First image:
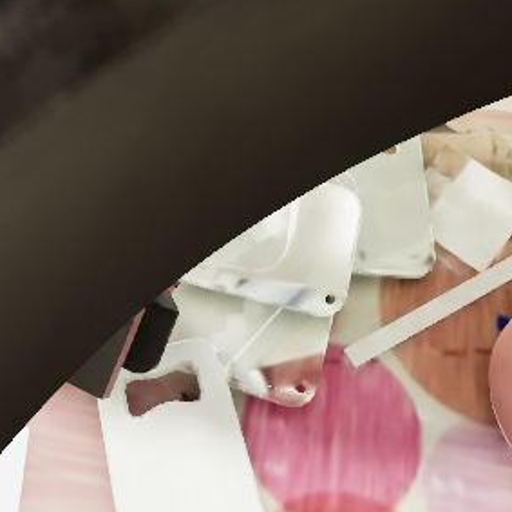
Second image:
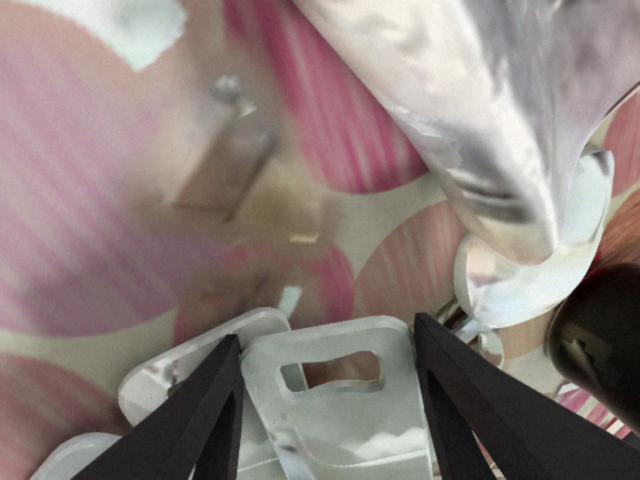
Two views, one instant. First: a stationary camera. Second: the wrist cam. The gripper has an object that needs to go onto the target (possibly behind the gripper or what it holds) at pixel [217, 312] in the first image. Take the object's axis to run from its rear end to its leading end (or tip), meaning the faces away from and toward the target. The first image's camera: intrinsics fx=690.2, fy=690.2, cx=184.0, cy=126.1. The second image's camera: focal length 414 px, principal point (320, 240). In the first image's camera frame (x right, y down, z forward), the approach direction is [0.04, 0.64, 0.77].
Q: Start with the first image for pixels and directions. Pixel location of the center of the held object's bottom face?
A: (245, 231)

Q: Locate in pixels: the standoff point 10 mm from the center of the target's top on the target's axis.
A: (217, 300)

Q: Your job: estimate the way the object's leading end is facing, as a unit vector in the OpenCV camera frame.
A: [0.23, 0.24, 0.94]

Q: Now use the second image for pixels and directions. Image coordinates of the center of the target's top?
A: (244, 434)

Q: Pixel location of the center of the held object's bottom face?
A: (345, 420)

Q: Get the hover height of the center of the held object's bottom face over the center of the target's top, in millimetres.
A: 13.5 mm

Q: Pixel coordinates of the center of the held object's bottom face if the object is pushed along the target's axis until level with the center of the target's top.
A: (325, 390)

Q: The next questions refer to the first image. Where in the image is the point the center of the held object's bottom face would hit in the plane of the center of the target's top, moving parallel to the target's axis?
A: (244, 249)

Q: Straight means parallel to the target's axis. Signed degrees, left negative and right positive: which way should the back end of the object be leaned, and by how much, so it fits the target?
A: +9.8°

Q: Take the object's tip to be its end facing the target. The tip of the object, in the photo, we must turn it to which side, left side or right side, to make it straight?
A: left

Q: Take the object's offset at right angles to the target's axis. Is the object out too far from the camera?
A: Yes

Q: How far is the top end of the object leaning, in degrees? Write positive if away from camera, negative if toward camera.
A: -26.0°

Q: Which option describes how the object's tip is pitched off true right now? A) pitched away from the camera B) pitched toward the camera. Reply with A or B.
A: A

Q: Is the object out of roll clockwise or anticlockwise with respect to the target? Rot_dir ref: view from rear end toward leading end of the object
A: anticlockwise
